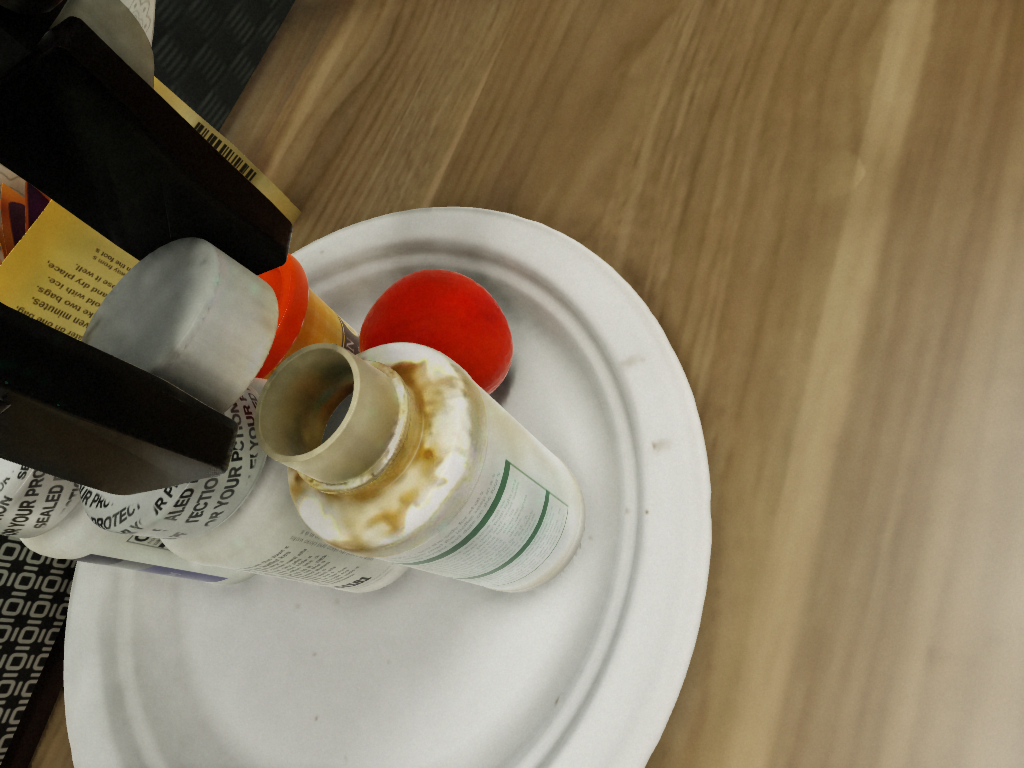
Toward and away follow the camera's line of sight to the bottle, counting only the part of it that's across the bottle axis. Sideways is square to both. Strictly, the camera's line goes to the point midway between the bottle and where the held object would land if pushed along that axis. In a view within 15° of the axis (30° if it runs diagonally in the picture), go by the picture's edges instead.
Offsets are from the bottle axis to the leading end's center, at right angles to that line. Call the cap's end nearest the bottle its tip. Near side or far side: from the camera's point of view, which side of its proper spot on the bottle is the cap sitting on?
Far side
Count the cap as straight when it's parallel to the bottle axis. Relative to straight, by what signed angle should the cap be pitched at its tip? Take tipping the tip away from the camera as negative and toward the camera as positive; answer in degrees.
-5°
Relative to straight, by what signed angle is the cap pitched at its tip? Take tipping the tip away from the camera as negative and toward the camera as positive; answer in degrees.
+5°
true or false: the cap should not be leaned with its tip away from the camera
false
